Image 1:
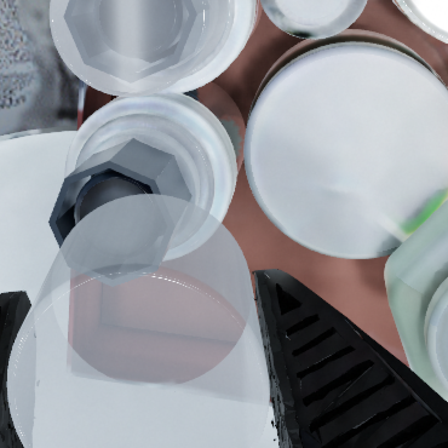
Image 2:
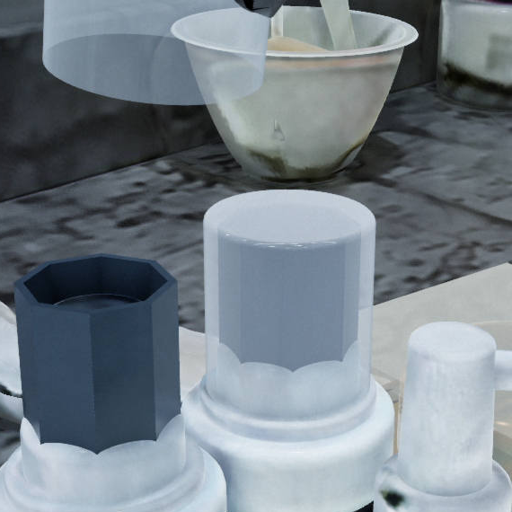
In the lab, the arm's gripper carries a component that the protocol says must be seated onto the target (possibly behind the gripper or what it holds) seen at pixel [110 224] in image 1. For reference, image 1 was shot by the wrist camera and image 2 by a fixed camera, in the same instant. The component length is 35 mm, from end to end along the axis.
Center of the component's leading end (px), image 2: (154, 67)
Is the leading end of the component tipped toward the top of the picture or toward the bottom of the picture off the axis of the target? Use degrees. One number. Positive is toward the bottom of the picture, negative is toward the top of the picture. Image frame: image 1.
1
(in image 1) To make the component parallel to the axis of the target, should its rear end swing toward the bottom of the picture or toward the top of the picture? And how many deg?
1° down
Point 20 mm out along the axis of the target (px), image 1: (85, 255)
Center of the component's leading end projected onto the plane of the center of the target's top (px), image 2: (161, 306)
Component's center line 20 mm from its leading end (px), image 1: (143, 343)
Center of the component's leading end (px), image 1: (150, 291)
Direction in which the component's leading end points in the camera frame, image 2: [-0.14, 0.88, 0.45]
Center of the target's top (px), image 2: (95, 282)
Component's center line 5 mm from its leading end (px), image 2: (157, 33)
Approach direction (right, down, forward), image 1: [0.22, -0.14, 0.97]
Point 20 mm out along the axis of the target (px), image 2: (89, 162)
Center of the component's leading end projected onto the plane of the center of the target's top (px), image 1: (184, 225)
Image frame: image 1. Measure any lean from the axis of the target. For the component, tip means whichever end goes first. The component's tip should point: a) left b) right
b
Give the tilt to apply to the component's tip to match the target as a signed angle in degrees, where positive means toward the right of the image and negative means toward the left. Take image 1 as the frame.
+8°
